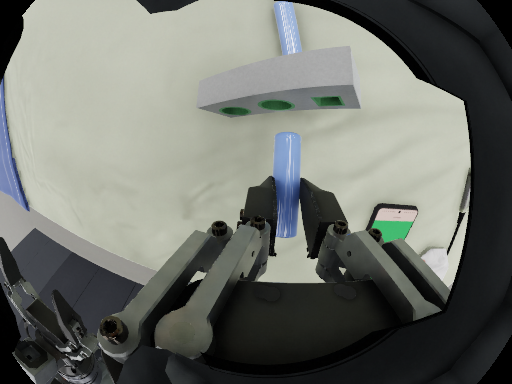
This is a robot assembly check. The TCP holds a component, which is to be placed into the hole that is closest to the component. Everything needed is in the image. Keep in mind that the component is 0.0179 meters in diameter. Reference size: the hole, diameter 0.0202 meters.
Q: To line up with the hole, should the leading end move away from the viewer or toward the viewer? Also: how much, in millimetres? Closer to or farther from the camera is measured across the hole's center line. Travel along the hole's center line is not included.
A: Unclear from this view: probably between 7.0 mm toward and 3.0 mm away. I'd look again from closer, or from another side.
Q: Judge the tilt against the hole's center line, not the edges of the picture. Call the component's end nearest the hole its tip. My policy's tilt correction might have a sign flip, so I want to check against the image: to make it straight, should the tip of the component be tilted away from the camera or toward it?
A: The tip should be tilted toward the camera.
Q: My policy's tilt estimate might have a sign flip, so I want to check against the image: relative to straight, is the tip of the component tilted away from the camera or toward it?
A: The tip is tilted away from the camera.
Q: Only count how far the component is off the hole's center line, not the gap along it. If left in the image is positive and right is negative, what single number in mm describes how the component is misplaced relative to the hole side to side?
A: -8.4 mm
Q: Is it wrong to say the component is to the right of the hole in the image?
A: No
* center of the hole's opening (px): x=276, y=105
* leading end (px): x=287, y=135
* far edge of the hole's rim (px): x=276, y=109
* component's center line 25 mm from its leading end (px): x=286, y=173
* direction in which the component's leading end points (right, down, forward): [0.06, -1.00, 0.04]
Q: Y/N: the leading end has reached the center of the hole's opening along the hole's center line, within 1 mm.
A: no
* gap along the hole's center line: 19.8 mm
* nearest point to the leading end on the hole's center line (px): x=275, y=134
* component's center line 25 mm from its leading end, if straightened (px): x=285, y=173
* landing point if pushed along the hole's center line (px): x=288, y=107
